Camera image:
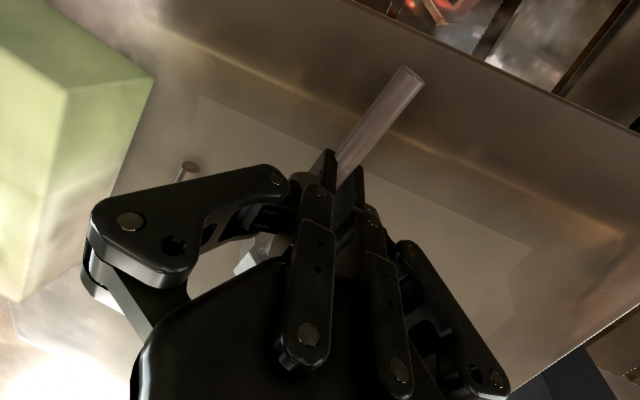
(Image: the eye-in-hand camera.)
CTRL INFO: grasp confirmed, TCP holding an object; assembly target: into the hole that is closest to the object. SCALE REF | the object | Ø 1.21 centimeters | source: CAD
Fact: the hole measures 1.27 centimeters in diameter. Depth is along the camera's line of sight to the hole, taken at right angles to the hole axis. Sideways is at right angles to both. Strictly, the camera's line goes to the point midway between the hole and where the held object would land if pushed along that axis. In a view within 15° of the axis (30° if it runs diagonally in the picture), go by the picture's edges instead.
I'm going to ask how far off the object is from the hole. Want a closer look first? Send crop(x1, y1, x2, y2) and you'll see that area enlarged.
crop(200, 210, 300, 310)
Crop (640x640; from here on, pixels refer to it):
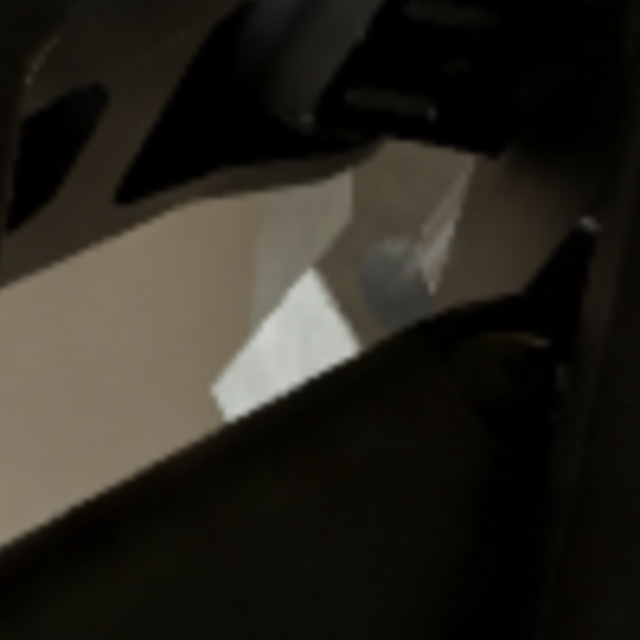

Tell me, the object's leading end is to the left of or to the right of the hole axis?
Right

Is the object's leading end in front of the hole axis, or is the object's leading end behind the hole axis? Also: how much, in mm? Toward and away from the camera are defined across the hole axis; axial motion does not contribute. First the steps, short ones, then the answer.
Leading end at x=470, y=270, hole at x=416, y=292
Gap along the axis ≈ 7.0 mm
Pushed straight in, it lands at x=434, y=311
Its miss has a component of 2.2 px toward the viewer
Scale that way ≈ 7.16 px/mm
Offset = 2.2 / 7.16 = 0.3 mm
So: In front, 0.3 mm
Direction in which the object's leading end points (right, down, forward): [-0.54, 0.67, 0.51]
